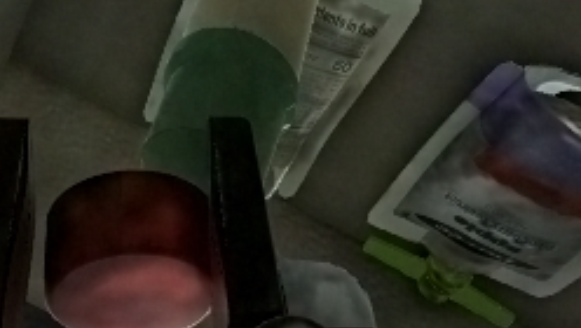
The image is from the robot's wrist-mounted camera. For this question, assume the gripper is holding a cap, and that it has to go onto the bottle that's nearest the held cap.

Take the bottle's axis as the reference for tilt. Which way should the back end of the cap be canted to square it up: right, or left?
It should be canted left.
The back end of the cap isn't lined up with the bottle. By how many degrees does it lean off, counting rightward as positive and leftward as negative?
+20.9°
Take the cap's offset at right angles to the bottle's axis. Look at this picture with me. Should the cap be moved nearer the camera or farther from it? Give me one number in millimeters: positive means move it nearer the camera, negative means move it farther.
+2.2 mm
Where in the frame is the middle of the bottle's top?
x=200, y=175
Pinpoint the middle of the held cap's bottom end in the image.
x=131, y=220
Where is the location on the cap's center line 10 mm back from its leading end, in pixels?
x=132, y=279
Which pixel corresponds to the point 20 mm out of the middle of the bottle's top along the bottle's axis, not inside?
x=162, y=277
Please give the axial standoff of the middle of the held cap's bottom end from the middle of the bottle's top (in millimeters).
11.6 mm
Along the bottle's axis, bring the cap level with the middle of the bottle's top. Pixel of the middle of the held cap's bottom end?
x=154, y=165
